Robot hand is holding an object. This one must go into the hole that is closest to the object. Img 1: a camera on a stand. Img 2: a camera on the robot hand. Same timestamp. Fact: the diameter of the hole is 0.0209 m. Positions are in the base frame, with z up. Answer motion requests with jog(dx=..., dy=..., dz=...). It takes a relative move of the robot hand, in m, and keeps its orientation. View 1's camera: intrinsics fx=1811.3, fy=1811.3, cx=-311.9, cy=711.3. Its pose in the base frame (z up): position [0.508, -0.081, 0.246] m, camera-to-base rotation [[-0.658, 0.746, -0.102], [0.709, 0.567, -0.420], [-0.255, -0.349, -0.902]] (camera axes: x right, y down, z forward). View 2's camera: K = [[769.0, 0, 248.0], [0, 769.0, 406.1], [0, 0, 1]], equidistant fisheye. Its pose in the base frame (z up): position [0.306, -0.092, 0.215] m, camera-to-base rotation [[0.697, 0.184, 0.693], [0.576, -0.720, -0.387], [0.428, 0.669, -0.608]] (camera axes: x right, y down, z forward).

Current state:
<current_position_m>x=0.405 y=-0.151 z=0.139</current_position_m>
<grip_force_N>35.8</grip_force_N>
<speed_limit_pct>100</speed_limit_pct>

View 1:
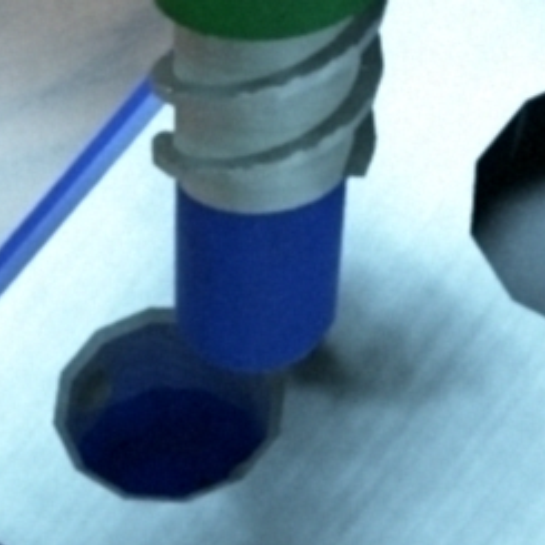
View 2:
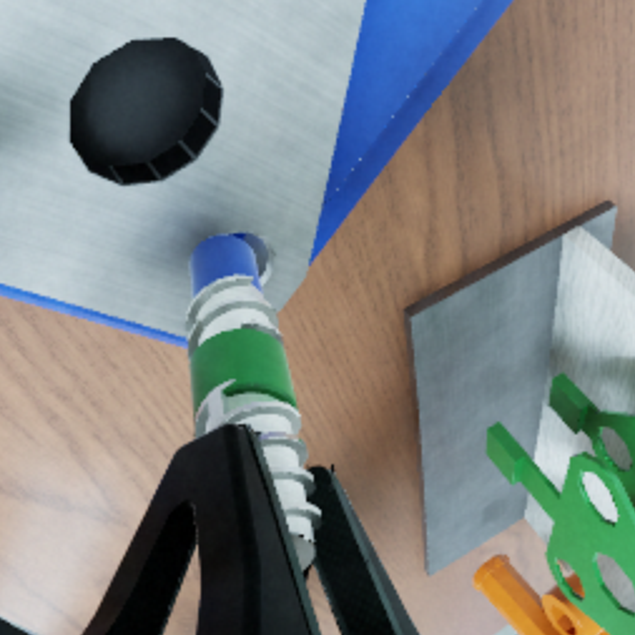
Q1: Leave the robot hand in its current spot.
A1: jog(dx=0.000, dy=0.000, dz=0.000)
